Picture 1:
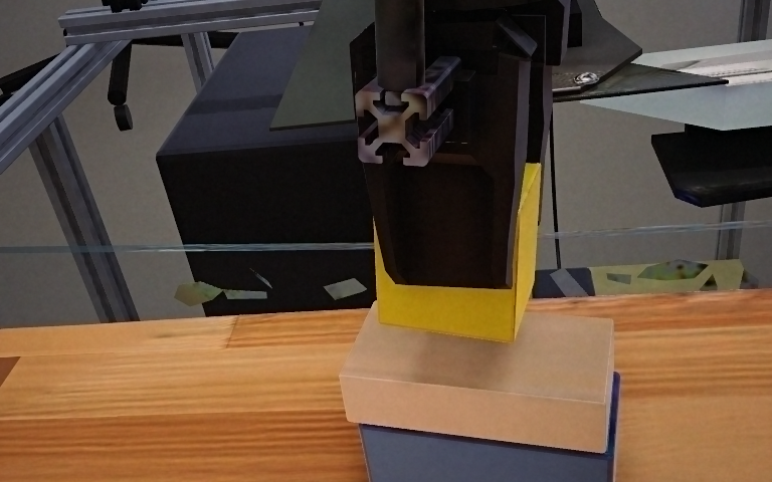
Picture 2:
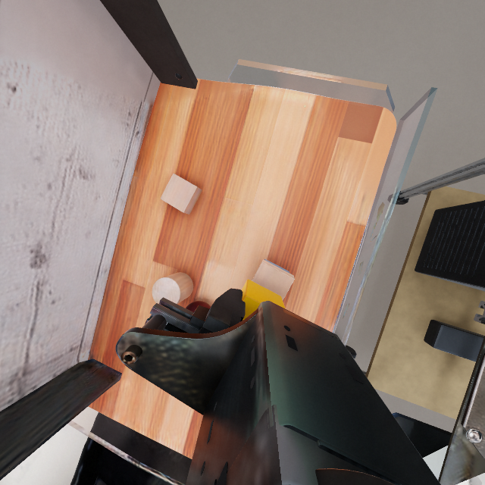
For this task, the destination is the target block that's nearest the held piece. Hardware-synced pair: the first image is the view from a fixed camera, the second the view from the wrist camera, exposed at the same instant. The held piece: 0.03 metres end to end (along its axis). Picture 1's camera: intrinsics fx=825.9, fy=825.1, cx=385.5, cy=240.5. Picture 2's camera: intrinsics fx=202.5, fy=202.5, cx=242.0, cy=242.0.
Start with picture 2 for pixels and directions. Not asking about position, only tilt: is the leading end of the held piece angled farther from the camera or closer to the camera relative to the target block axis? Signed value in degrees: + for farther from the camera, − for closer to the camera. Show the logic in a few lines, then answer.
If it were straight, the held piece would be seen about 19° from end-on
It's seen about 25° from end-on
Its back end leans 25 - 19 = 6° farther from the camera, so its leading end points closer to the camera
=> -6
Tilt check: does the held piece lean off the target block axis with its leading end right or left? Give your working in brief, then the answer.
Leading end at (255, 304)
10 mm back along its center line: (255, 310)
If it were straight, that would be at (253, 309)
The difference has a component of 2.2 px right
At about 1.51 px/mm, that's 2.2 / 1.51 = 1.5 mm
Its back end leans asin(1.5 / 10) = 9° that way, so its leading end points left
=> Left
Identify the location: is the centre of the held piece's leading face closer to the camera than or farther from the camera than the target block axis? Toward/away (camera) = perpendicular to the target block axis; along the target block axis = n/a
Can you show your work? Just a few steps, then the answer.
Picture 2: leading end at (255, 304), target block at (260, 303)
Picture 1: leading end at (459, 303), target block at (477, 345)
Let g be the gap along the axis, d the offset away from picture 2's camera, and s the offset to the right in picture 2
s ≈ -3.5 mm
In picture 2 it looks 1.9 mm out along the axis: 0.31 g + 0.95 d + 0.03 s = 1.9
In picture 1 it looks 9.5 mm out along the axis: 0.76 g - 0.04 d + 0.65 s = 9.5
Solving: g = 15.3 mm, d = -2.9 mm
=> Closer
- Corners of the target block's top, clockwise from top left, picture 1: (373, 298), (615, 317), (606, 403), (336, 374)
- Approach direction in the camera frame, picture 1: [0.13, 0.83, 0.54]
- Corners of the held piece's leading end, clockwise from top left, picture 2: (247, 278), (281, 296), (262, 329), (229, 312)
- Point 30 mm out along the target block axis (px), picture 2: (256, 317)
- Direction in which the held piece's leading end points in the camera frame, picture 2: [0.06, -0.14, 0.99]
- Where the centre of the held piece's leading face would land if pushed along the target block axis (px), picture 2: (257, 298)
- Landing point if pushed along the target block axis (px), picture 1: (464, 356)
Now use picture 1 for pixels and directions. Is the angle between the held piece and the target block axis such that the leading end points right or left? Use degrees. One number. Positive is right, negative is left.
-6
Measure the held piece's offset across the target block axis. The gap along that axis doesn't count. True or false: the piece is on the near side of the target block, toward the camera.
True
